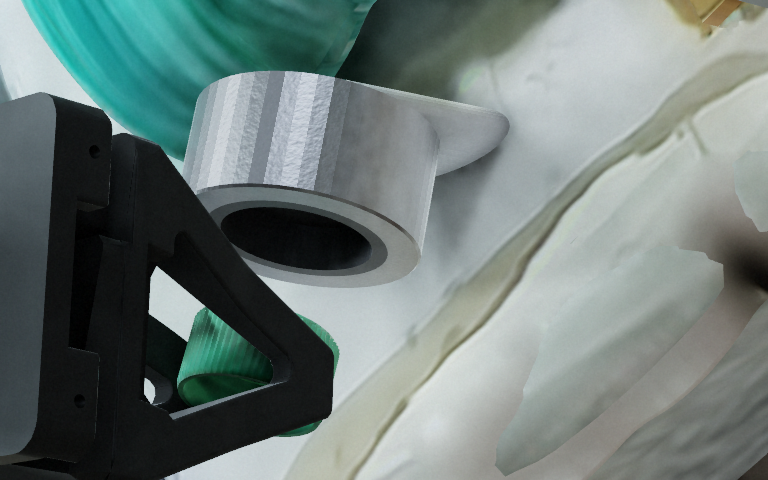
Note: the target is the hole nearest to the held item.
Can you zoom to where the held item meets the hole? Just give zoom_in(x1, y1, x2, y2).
zoom_in(140, 190, 430, 480)
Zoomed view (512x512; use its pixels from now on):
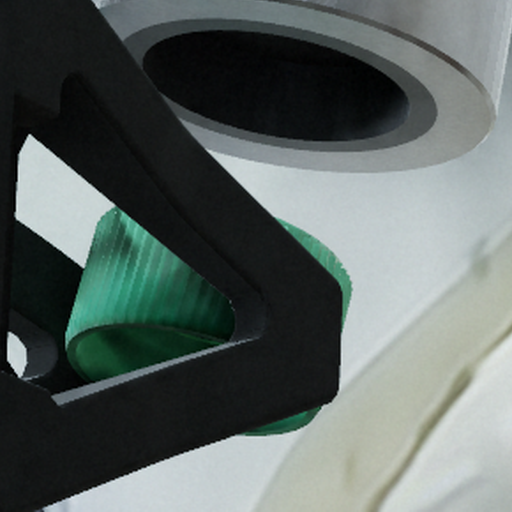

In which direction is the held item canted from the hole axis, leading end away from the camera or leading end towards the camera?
away

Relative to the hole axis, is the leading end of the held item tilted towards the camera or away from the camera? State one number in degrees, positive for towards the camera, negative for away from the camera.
-3

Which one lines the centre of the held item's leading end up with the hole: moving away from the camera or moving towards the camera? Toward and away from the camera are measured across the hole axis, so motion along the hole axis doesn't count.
away

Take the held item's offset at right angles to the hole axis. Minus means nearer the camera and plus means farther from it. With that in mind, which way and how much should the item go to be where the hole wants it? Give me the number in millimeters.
+2.0 mm

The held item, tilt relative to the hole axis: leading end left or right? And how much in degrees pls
4 degrees right

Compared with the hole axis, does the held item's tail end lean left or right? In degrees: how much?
4 degrees left

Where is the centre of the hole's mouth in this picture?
(276, 87)

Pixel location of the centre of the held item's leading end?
(226, 252)

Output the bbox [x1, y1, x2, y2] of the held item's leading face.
[98, 190, 354, 311]

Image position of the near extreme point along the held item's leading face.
(236, 200)

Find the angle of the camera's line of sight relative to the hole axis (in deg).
68

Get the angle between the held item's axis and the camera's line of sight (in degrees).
67

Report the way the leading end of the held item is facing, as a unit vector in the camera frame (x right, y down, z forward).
[0.22, -0.88, 0.43]

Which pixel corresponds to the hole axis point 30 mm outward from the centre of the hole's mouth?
(231, 316)

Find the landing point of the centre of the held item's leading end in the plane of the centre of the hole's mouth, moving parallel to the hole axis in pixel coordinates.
(260, 77)

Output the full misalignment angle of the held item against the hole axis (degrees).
5
